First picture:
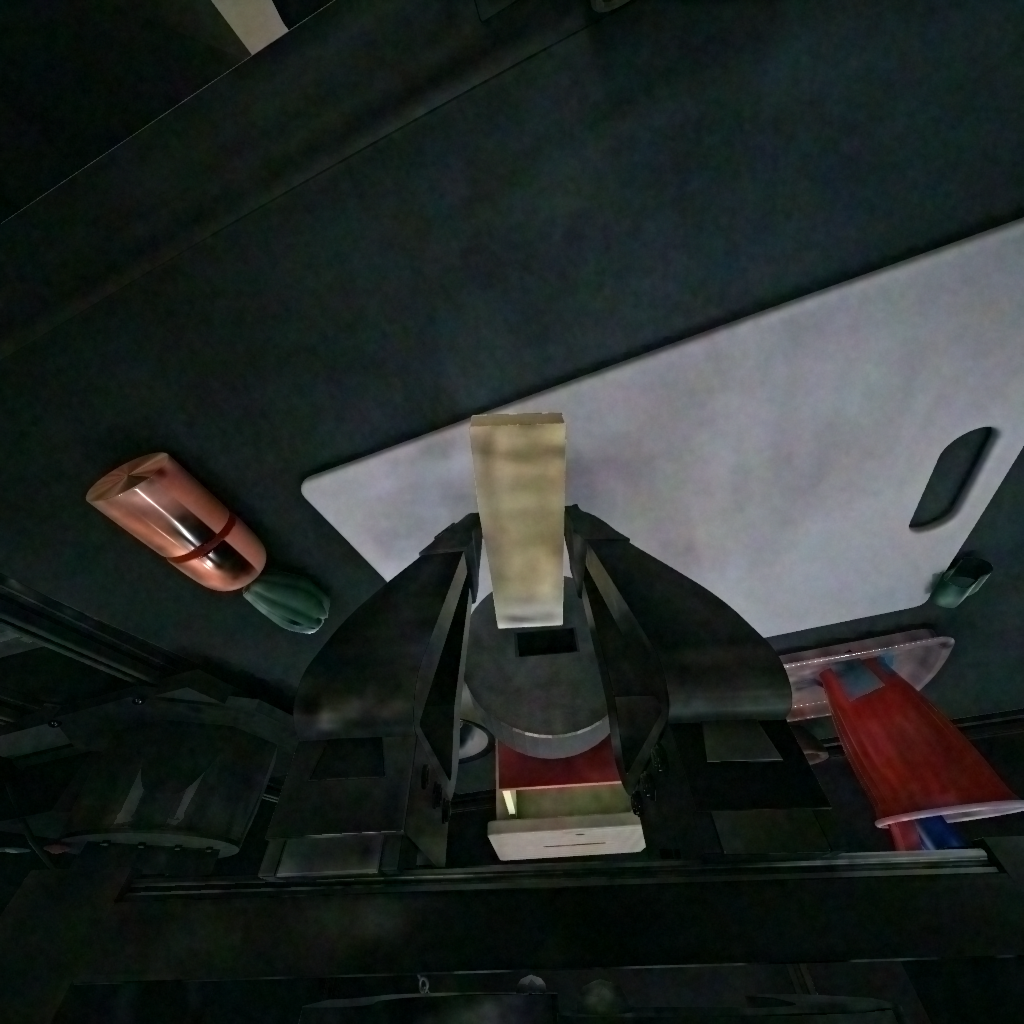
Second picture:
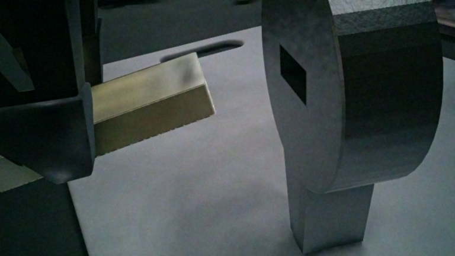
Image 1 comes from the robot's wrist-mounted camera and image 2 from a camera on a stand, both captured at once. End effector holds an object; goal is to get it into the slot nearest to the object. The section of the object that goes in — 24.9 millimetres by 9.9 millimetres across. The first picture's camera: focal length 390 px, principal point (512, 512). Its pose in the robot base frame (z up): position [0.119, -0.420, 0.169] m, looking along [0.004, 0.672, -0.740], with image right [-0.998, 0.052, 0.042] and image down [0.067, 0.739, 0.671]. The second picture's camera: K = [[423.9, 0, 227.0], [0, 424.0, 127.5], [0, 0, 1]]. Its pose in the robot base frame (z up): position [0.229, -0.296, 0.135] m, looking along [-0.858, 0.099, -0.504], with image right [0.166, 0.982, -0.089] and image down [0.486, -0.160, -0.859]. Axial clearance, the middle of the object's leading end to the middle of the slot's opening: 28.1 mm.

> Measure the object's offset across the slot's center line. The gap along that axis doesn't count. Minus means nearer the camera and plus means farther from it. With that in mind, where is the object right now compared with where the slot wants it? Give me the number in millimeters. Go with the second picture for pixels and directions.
-8.0 mm

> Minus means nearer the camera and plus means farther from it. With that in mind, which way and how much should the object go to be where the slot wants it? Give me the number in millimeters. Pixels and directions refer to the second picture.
+8.0 mm

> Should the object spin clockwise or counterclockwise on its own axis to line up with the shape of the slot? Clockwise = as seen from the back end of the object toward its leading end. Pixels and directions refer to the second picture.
counterclockwise

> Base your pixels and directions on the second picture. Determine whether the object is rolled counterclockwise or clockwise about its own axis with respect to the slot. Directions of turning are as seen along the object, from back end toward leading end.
clockwise

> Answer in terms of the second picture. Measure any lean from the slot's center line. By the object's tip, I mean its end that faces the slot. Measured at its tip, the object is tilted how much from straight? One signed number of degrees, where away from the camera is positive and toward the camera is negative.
-5.3°
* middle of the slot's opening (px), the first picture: (546, 641)
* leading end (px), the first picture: (529, 617)
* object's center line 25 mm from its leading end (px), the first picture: (526, 567)
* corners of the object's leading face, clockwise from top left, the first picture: (498, 610), (560, 606), (563, 625), (497, 629)
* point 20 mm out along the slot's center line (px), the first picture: (545, 616)
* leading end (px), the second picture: (205, 80)
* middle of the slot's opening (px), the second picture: (292, 73)
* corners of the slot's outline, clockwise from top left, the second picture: (279, 44), (306, 71), (306, 106), (280, 74)
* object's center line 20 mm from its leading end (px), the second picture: (140, 103)
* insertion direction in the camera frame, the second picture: [0.98, -0.17, 0.12]
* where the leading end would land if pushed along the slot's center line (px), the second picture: (298, 65)
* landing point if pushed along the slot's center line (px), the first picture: (532, 653)
